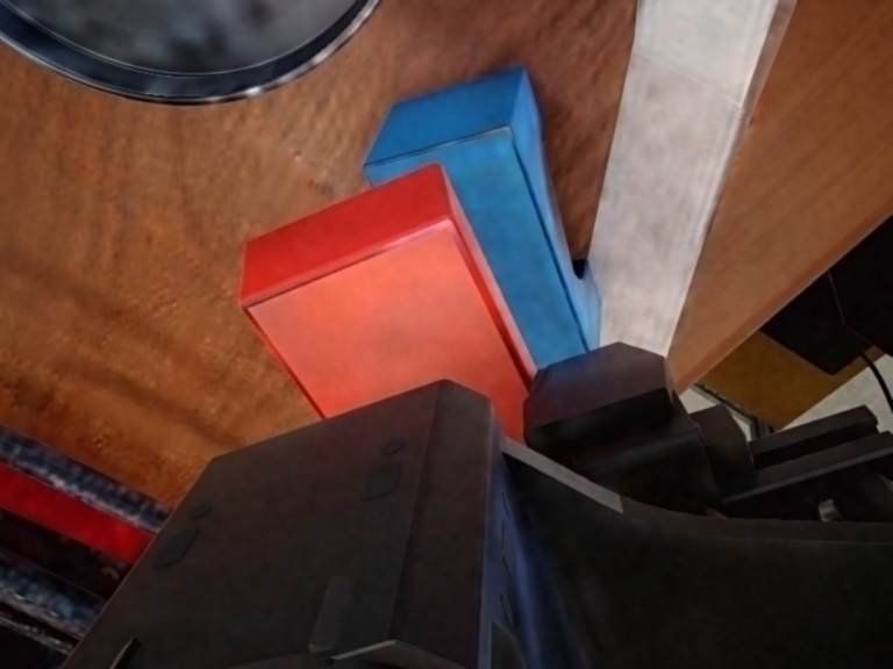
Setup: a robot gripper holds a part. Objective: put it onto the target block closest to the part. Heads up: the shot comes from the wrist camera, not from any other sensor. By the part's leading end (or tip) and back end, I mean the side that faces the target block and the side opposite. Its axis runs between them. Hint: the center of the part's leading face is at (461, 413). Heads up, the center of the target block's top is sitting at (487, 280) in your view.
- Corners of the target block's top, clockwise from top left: (357, 165), (510, 123), (601, 380), (469, 403)
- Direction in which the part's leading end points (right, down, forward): [-0.12, -0.63, 0.77]
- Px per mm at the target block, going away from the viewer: 4.2
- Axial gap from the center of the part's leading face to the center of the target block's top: 38 mm
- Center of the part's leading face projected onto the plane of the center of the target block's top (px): (490, 278)

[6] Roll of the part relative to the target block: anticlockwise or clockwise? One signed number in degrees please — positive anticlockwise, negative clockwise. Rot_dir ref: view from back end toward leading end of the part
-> 1

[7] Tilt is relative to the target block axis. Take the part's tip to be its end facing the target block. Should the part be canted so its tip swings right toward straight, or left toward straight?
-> Right

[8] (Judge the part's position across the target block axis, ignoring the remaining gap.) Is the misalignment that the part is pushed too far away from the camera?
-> No

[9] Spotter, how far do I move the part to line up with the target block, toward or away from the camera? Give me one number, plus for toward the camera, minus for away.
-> -1 mm
